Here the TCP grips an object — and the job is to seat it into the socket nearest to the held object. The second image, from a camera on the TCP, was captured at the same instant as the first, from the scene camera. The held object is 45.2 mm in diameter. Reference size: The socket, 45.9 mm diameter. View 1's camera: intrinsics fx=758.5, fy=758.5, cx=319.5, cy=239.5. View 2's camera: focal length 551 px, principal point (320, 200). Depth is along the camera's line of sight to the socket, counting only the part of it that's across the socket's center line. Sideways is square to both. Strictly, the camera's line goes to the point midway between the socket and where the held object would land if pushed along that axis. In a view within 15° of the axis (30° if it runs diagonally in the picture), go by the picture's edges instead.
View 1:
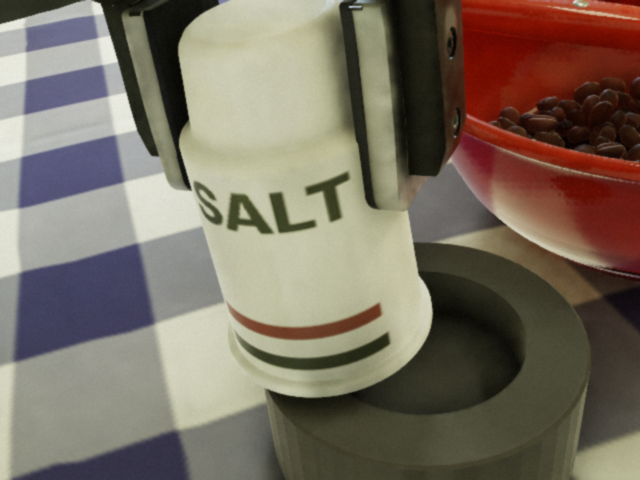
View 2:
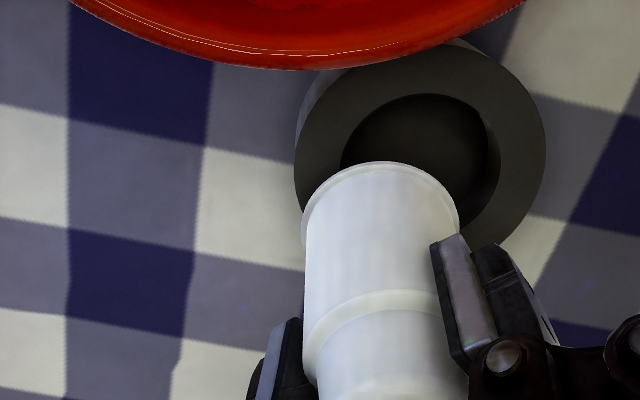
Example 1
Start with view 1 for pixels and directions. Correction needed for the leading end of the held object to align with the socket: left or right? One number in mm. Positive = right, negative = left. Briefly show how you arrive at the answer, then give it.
Leading end at (330, 323), socket at (420, 335)
Gap along the axis ≈ 3.7 mm
Pushed straight in, it lands at (331, 335)
Its miss has a component of 88.3 px left
Scale that way ≈ 4.5 px/mm
Offset = 88.3 / 4.5 = 19.6 mm
=> 19.6
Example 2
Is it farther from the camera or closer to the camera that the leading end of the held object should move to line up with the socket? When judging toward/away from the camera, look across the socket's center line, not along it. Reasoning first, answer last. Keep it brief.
View 1: leading end at (330, 323), socket at (420, 335)
View 2: leading end at (378, 229), socket at (419, 172)
Let g be the gap along the axis, d the offset away from view 1's camera, and s the offset to the right in view 1
s ≈ -19.6 mm
In view 1 it looks 2.5 mm out along the axis: 0.74 g + 0.68 d + 0.05 s = 2.5
In view 2 it looks 9.8 mm out along the axis: 0.43 g - 0.77 d - 0.47 s = 9.8
Solving: g = 3.6 mm, d = 1.2 mm
=> Closer
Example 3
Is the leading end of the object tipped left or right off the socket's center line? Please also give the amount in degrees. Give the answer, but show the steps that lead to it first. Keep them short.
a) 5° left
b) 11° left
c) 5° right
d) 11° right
Leading end at (330, 323)
50 mm back along its center line: (283, 123)
If it were straight, that would be at (309, 119)
The difference has a component of 25.2 px left
At about 5.42 px/mm, that's 25.2 / 5.42 = 4.6 mm
Its rear end leans asin(4.6 / 50) = 5° that way, so its leading end points right
=> c
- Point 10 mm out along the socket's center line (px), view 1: (419, 300)
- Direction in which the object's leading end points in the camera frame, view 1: [0.18, 0.80, 0.57]
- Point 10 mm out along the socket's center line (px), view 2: (426, 187)
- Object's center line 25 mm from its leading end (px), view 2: (385, 283)
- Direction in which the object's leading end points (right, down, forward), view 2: [0.02, -0.50, 0.86]
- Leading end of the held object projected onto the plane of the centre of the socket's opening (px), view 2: (377, 223)
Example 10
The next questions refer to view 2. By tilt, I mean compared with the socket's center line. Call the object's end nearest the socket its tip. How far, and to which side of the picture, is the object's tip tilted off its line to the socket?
4° to the right
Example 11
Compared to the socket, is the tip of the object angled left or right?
Right.
